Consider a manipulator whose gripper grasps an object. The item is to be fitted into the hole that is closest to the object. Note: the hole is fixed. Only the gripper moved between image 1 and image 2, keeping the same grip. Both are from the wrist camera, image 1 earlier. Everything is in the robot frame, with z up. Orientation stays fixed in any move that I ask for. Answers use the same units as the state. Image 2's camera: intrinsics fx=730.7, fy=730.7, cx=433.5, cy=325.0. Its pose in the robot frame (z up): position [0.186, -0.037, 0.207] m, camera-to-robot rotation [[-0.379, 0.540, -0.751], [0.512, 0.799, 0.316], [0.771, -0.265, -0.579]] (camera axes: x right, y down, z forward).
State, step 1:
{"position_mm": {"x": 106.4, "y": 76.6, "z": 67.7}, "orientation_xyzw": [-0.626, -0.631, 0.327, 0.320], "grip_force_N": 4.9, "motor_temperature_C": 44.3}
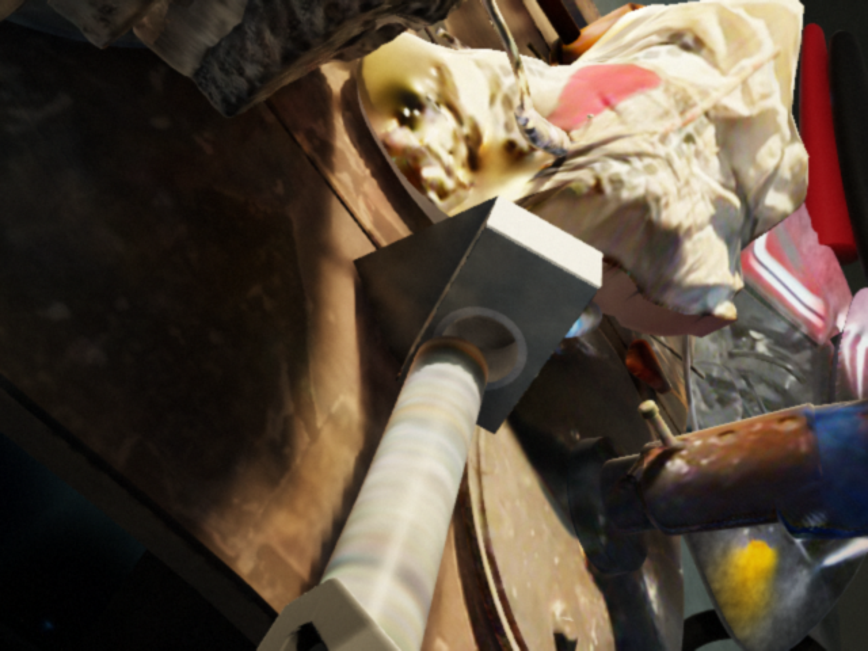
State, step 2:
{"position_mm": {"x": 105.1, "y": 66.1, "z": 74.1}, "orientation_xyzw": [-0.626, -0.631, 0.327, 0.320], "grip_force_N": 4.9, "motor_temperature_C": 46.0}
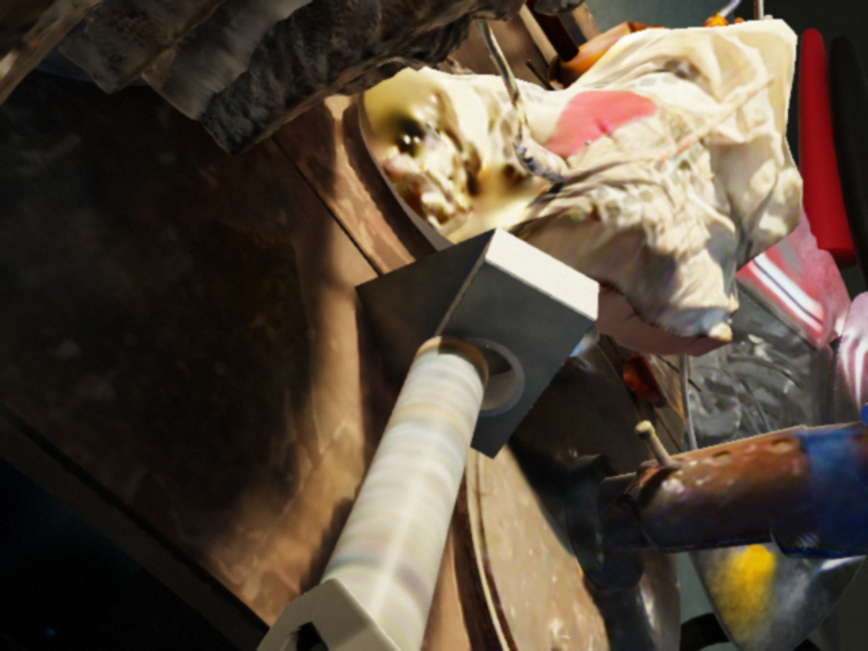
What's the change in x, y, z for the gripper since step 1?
{"x": -1.3, "y": -10.5, "z": 6.4}

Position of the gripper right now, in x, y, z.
{"x": 105.1, "y": 66.1, "z": 74.1}

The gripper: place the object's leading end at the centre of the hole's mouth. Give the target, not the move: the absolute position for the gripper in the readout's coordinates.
{"x": 102.6, "y": 74.9, "z": 79.7}
